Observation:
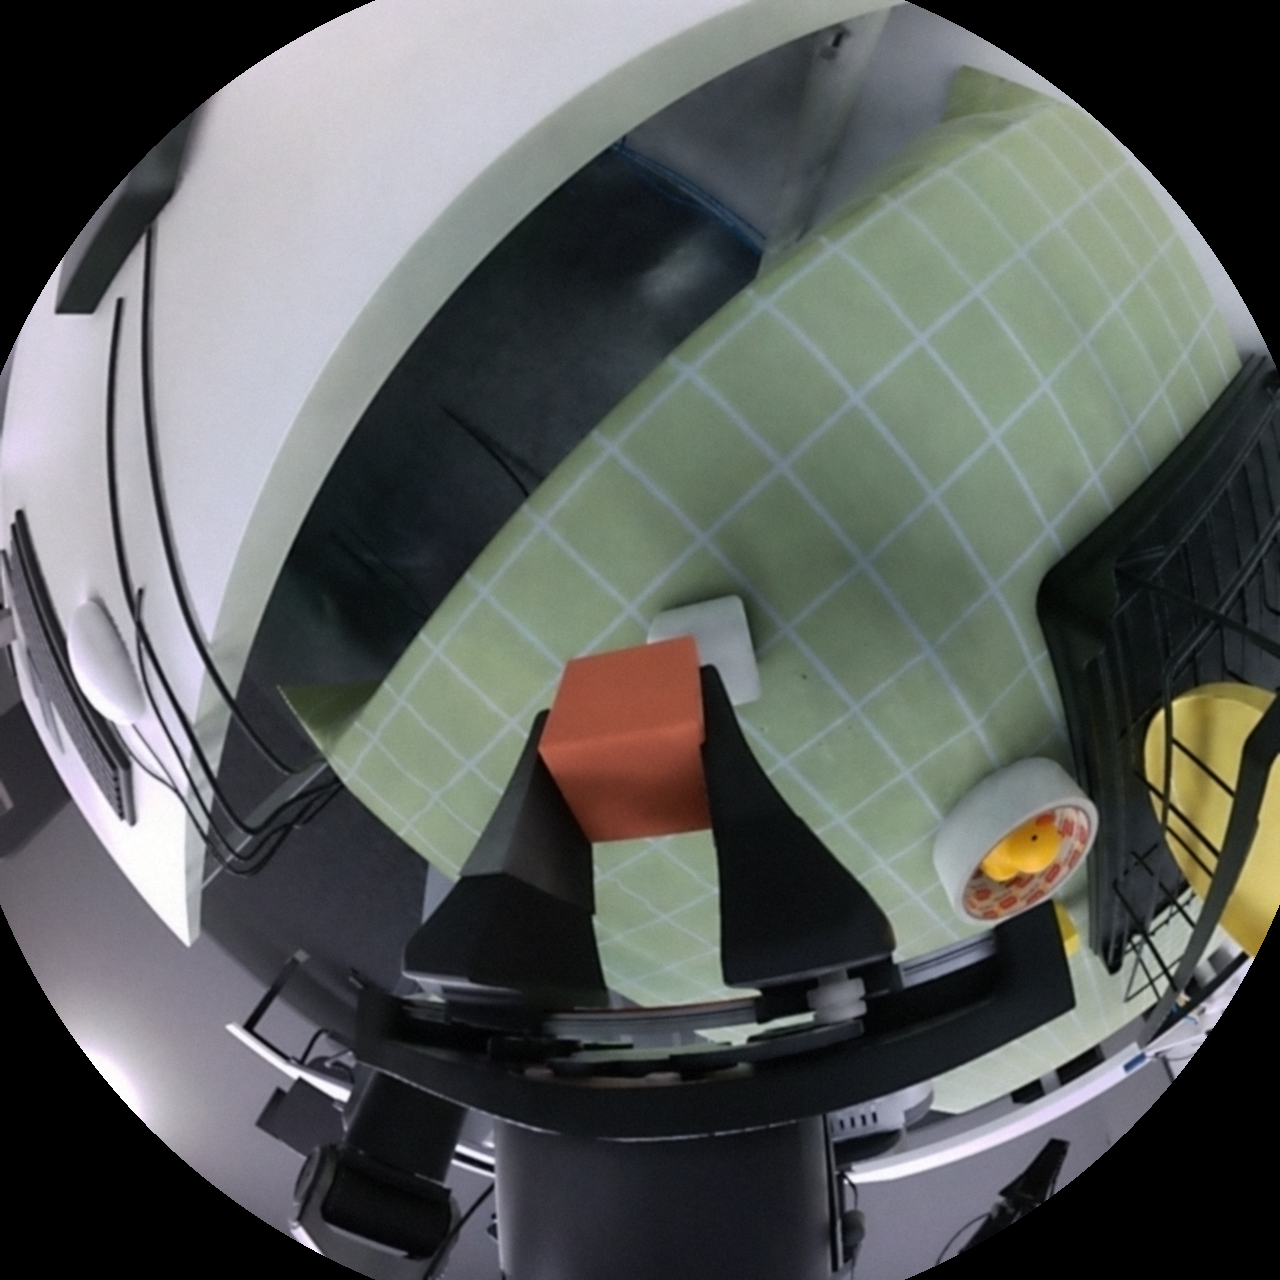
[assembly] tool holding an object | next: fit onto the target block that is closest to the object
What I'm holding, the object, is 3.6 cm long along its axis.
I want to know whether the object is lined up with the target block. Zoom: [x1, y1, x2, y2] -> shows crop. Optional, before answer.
[510, 420, 900, 810]
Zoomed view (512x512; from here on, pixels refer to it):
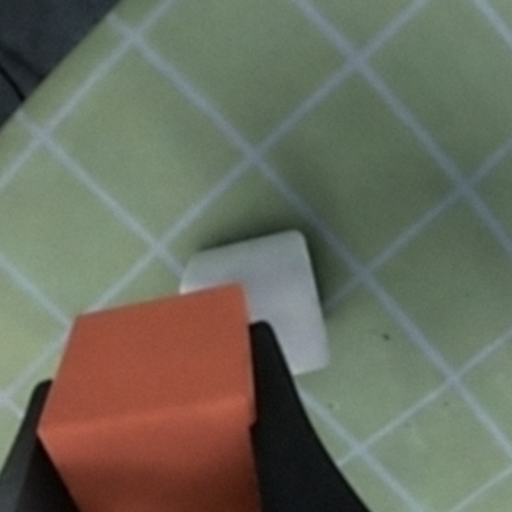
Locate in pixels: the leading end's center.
(178, 365)
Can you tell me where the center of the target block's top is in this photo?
(256, 328)
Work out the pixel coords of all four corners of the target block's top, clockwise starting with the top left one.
(178, 286), (305, 257), (329, 368), (209, 392)
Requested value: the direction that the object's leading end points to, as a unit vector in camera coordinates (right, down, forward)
[0.05, -0.50, 0.86]
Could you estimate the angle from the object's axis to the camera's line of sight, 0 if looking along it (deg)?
37.1°
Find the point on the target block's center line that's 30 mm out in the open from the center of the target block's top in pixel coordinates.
(254, 385)
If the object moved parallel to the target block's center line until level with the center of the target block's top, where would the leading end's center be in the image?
(192, 314)
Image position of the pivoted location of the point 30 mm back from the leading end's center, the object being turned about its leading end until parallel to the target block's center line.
(155, 443)
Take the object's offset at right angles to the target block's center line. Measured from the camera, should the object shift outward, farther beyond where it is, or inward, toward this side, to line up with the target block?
Outward
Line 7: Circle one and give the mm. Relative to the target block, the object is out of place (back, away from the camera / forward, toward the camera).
Forward, toward the camera, 1.3 mm
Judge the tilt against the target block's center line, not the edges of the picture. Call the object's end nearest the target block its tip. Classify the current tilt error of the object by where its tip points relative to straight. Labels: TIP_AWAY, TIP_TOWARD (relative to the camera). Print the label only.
TIP_TOWARD
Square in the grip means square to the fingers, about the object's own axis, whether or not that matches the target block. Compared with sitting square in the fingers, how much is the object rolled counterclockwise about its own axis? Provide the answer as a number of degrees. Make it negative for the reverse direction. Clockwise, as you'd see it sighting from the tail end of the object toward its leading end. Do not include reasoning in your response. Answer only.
-6.2
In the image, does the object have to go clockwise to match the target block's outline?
No.
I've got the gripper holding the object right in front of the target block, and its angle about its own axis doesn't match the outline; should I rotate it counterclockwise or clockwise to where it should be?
Rotate it 1.8° counterclockwise.
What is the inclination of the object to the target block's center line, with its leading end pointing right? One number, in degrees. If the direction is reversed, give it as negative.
-5.6
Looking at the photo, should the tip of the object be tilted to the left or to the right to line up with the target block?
To the right.
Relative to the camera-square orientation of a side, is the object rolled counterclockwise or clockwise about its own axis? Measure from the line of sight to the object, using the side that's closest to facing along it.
Counterclockwise
